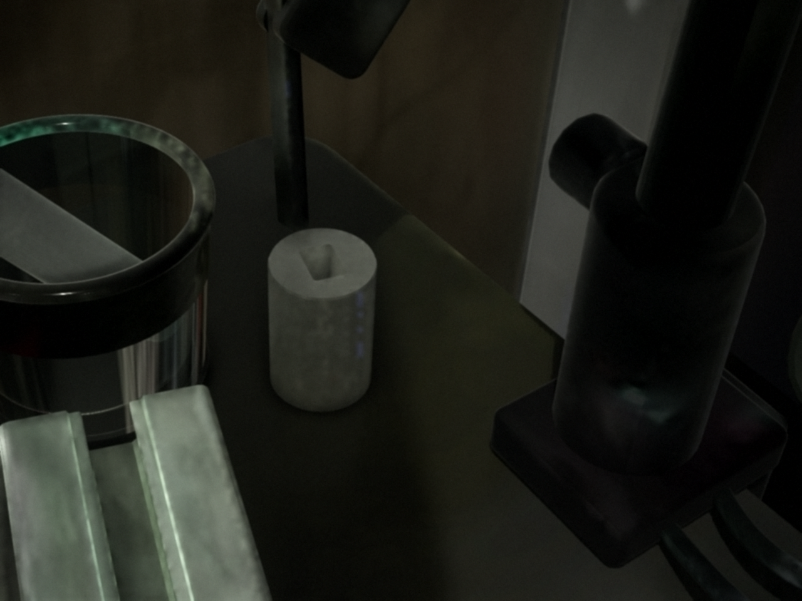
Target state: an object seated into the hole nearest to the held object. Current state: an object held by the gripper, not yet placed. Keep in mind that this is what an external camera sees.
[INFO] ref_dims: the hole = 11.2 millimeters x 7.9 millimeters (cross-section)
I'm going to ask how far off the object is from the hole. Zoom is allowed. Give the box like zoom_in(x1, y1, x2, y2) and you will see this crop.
zoom_in(110, 110, 380, 380)
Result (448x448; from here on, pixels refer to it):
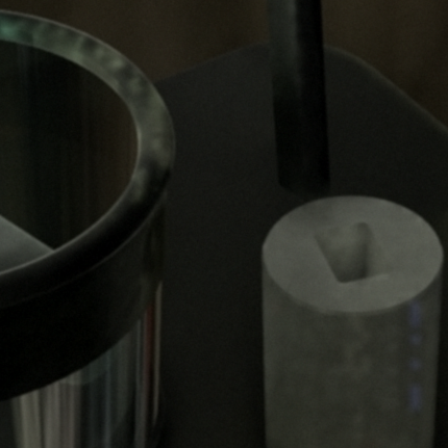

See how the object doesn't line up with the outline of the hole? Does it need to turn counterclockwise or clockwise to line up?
clockwise

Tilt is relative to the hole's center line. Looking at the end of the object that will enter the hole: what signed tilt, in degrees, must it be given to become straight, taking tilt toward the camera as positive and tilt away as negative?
-14°

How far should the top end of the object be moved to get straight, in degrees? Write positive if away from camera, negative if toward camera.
-14°

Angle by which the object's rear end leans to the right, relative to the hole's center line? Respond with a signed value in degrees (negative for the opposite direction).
-3

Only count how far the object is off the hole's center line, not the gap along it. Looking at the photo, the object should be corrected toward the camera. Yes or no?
Yes
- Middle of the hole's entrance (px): (352, 252)
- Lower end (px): (304, 191)
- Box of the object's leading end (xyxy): [277, 178, 332, 205]
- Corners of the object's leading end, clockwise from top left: (277, 185), (303, 178), (332, 197), (305, 205)
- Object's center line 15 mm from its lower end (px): (298, 89)
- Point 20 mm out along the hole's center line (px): (354, 135)
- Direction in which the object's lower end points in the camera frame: [0.01, 0.87, 0.48]
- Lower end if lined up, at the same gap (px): (353, 211)
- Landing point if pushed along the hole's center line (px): (304, 232)
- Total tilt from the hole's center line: 14°
